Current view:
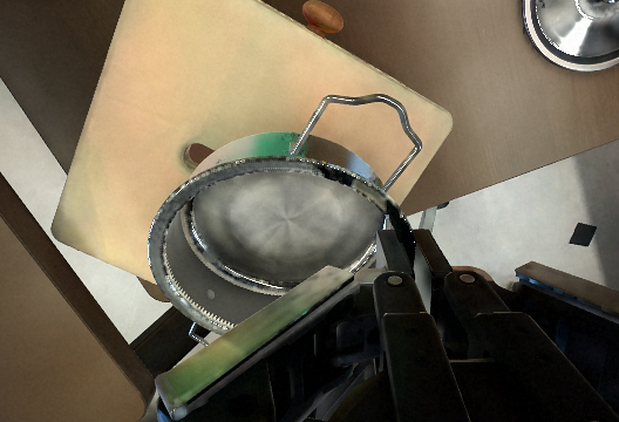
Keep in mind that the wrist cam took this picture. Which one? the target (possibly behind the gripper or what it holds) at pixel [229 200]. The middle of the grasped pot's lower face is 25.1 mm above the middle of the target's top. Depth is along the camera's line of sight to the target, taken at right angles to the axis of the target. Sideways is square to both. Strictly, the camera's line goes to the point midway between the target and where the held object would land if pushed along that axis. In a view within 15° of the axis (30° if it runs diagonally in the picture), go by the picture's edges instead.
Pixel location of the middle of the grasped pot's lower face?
(286, 218)
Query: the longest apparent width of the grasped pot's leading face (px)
198 px
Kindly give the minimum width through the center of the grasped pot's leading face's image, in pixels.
153 px
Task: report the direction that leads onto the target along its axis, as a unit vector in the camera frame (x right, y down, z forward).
[0.03, -0.40, 0.92]
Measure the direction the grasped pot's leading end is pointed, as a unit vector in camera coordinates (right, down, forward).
[0.00, -0.63, 0.78]
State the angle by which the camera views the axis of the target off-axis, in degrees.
25°
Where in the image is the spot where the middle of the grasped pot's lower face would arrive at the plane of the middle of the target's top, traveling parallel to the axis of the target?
(290, 196)
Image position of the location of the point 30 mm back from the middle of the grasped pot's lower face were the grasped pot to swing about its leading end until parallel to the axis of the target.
(280, 252)
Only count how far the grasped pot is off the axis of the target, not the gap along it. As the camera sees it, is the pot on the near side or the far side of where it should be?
the near side
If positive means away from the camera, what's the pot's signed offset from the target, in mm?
-12.6 mm
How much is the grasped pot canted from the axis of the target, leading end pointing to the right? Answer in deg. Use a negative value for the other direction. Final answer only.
-7
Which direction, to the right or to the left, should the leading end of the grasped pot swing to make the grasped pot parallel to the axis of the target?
Right
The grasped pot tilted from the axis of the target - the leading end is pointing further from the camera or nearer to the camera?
Nearer
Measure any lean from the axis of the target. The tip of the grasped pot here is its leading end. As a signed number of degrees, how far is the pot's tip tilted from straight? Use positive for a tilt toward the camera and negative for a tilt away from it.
+14°
